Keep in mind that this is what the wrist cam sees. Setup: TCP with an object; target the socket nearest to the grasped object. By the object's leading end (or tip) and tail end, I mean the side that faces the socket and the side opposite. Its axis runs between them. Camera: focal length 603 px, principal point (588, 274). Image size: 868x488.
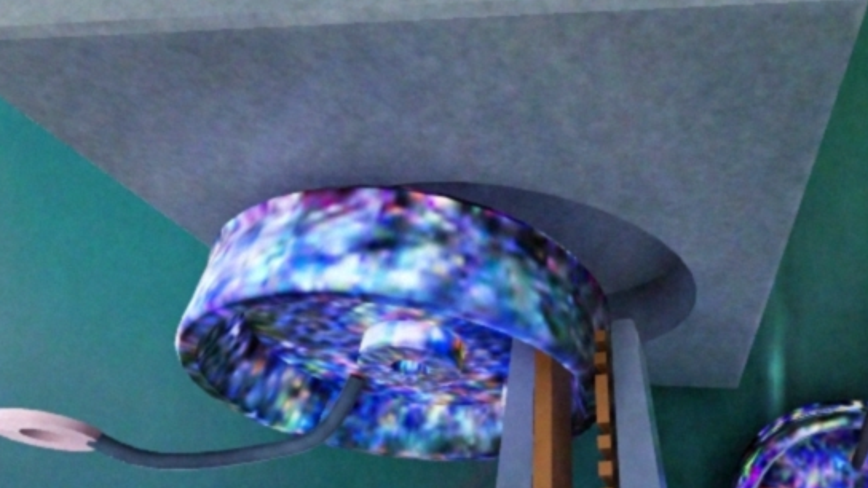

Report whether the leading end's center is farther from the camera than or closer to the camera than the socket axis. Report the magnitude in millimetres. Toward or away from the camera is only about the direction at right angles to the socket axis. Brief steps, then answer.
Leading end at (423, 304), socket at (504, 291)
Gap along the axis ≈ 6.3 mm
Pushed straight in, it lands at (429, 276)
Its miss has a component of 2.2 px closer to the camera
Scale that way ≈ 1.94 px/mm
Offset = 2.2 / 1.94 = 1.1 mm
So: Closer, 1.1 mm

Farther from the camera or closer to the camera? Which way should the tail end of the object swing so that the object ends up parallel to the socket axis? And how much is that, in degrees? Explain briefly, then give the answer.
If it were straight, the object would be seen about 69° from end-on
It's seen about 60° from end-on
Its tail end leans 69 - 60 = 9° closer to the camera, so its leading end points farther from the camera
So: Farther, 9°

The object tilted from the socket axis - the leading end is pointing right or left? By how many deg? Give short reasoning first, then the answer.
Leading end at (423, 304)
20 mm back along its center line: (403, 398)
If it were straight, that would be at (401, 403)
The difference has a component of 1.4 px right
At about 5.64 px/mm, that's 1.4 / 5.64 = 0.2 mm
Its tail end leans asin(0.2 / 20) = 1° that way, so its leading end points left
So: Left, 1°

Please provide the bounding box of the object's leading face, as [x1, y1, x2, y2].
[223, 179, 604, 380]

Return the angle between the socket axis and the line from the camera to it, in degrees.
66°

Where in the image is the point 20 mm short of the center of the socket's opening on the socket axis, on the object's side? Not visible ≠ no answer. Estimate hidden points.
(490, 384)
